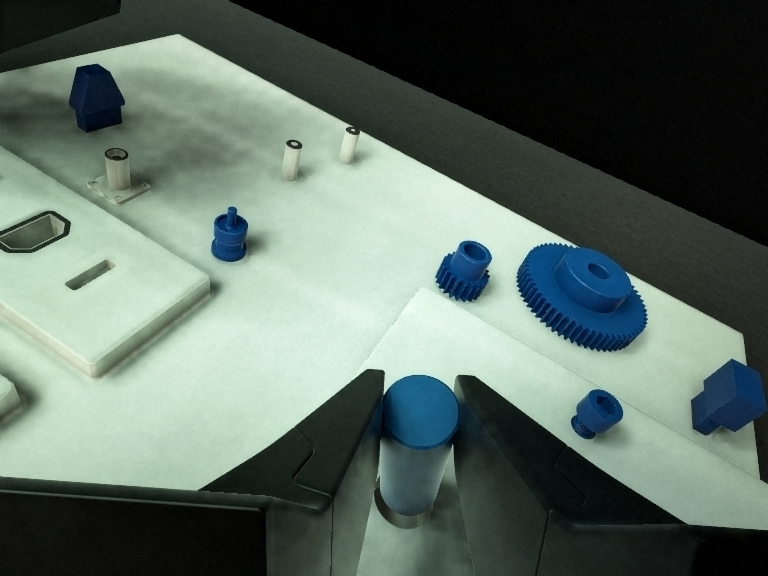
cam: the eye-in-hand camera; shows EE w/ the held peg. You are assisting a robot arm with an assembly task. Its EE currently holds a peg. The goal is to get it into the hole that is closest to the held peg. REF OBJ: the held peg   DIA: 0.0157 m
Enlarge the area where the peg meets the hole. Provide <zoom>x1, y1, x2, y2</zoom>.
<zoom>360, 320, 570, 530</zoom>
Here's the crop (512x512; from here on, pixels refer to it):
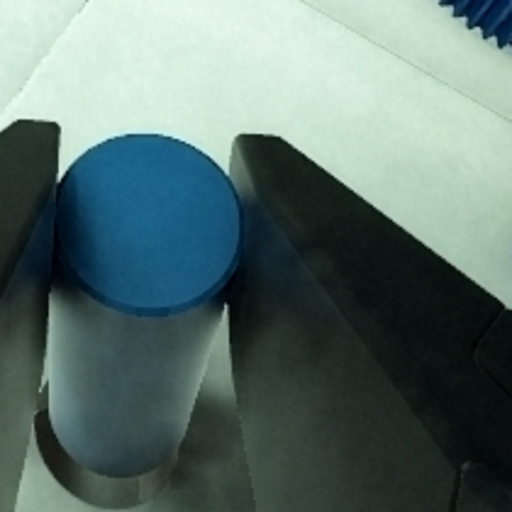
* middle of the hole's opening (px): (107, 429)
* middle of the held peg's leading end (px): (118, 404)
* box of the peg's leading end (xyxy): [48, 334, 188, 479]
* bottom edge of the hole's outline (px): (109, 508)
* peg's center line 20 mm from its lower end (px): (128, 342)
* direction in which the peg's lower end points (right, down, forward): [-0.01, 0.62, 0.79]
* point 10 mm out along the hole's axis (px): (135, 391)
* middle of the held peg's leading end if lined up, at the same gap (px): (115, 418)
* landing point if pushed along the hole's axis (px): (110, 415)
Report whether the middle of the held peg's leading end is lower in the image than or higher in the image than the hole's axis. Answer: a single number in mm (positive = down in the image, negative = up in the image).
-1.7
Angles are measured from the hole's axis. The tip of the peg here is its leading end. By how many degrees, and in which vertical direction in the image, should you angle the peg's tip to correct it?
7° down
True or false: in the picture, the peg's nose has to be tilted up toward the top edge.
False
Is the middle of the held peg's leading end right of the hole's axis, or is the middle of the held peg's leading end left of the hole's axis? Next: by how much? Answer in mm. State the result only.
0.4 mm right
